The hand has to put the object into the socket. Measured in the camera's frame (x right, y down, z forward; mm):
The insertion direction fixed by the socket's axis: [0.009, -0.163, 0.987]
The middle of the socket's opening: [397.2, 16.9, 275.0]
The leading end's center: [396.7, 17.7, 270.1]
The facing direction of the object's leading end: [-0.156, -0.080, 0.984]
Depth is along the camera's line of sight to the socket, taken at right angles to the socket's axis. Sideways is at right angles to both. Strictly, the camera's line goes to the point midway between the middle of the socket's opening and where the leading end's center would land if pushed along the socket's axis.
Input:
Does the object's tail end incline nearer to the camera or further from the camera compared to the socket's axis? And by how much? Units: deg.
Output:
8.7° further

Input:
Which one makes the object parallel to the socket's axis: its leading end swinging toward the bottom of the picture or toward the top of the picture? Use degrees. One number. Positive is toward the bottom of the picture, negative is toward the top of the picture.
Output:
-6.1

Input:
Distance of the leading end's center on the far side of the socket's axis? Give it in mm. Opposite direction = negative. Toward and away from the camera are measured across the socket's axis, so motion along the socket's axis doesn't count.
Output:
0
